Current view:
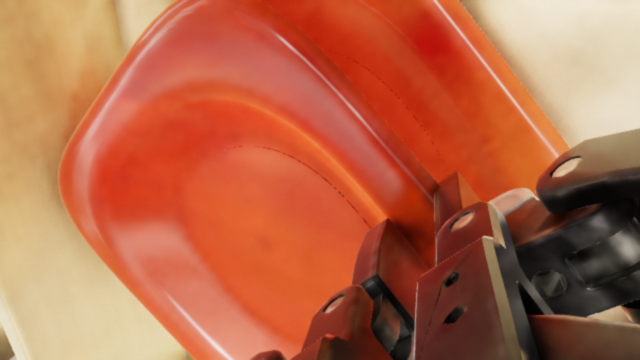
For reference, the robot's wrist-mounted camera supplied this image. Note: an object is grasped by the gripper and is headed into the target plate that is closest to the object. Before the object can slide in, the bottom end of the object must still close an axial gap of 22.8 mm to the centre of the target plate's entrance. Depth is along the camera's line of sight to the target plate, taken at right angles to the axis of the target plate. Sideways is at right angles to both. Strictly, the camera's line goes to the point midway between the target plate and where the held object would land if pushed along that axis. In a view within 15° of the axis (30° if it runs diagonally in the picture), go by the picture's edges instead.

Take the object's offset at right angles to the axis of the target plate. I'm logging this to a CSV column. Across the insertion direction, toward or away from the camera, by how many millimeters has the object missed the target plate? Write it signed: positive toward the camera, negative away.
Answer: -9

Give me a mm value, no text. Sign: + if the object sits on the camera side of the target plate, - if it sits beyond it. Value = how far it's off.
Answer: -9

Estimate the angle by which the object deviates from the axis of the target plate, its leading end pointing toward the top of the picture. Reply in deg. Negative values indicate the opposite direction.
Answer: 4
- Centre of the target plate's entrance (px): [317, 185]
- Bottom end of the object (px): [284, 251]
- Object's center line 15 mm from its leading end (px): [259, 281]
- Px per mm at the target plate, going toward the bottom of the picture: 2.9
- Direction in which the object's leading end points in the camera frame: [0.49, -0.54, 0.69]
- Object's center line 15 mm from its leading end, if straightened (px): [257, 278]
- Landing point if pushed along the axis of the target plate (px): [321, 215]
